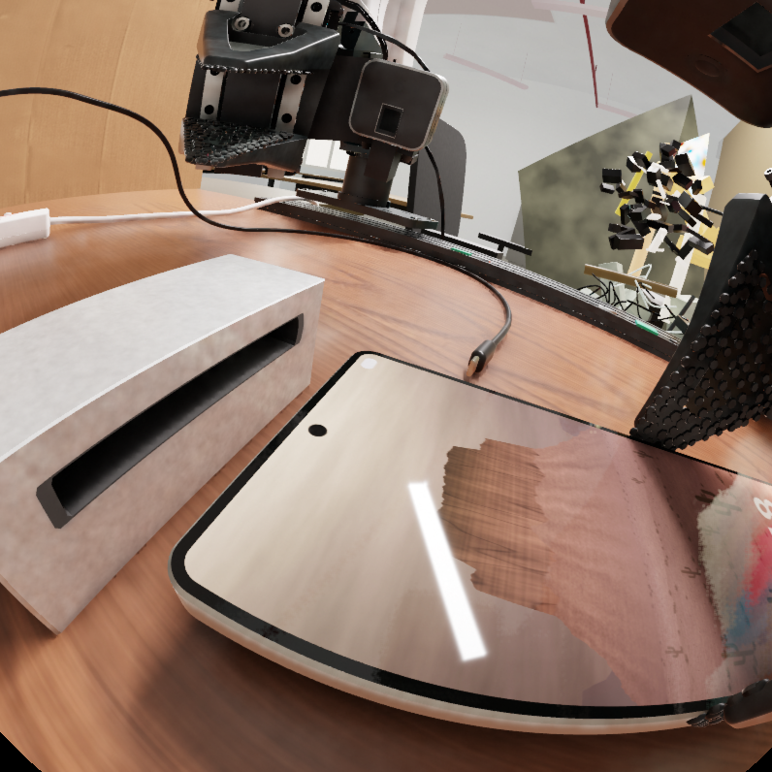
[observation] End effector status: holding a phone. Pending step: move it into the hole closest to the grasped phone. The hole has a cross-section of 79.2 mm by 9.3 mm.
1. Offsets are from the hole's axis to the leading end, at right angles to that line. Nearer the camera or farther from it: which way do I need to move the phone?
Nearer the camera.
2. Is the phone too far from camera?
Yes
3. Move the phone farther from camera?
No
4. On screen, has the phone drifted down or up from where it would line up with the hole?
Down
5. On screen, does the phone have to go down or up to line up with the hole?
Up
